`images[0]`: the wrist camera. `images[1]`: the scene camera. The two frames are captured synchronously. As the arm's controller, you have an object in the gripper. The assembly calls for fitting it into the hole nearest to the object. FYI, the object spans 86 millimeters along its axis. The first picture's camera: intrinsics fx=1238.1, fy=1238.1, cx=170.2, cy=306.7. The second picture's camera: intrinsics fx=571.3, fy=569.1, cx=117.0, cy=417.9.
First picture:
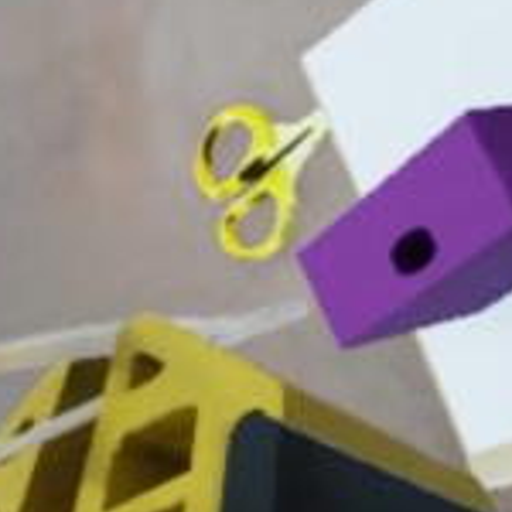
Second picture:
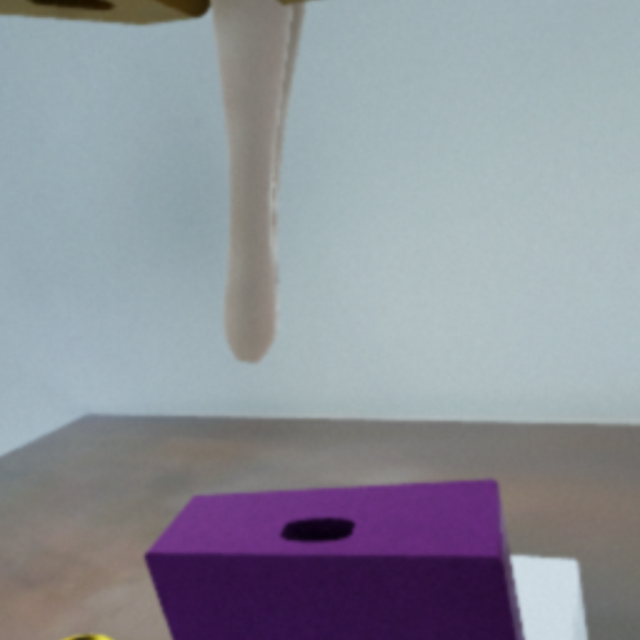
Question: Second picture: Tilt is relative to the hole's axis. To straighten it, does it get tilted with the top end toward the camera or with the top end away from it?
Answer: Top away
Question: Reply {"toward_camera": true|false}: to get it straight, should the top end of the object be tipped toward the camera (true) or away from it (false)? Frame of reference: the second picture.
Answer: {"toward_camera": false}
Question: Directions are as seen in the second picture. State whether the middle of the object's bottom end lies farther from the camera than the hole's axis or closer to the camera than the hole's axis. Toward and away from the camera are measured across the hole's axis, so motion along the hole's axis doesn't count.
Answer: closer
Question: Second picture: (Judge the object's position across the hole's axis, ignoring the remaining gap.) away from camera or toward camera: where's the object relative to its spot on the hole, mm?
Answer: toward camera, 4 mm
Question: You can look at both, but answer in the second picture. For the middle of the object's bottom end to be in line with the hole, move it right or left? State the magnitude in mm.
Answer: 3 mm right
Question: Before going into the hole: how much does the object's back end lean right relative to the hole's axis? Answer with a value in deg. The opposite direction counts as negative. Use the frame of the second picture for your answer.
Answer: 15
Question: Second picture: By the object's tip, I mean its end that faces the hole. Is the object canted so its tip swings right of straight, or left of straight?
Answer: Left
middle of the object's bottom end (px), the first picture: (299, 310)
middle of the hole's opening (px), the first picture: (413, 251)
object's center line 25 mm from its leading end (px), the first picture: (209, 337)
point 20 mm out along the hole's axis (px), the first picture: (321, 271)
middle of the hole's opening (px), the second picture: (316, 529)
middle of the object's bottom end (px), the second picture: (249, 358)
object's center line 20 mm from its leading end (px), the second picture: (254, 180)
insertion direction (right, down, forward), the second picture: [0.31, 0.92, 0.23]
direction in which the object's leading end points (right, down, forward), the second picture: [0.09, 0.86, 0.50]
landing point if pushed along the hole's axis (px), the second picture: (300, 548)
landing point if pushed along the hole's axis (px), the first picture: (421, 281)
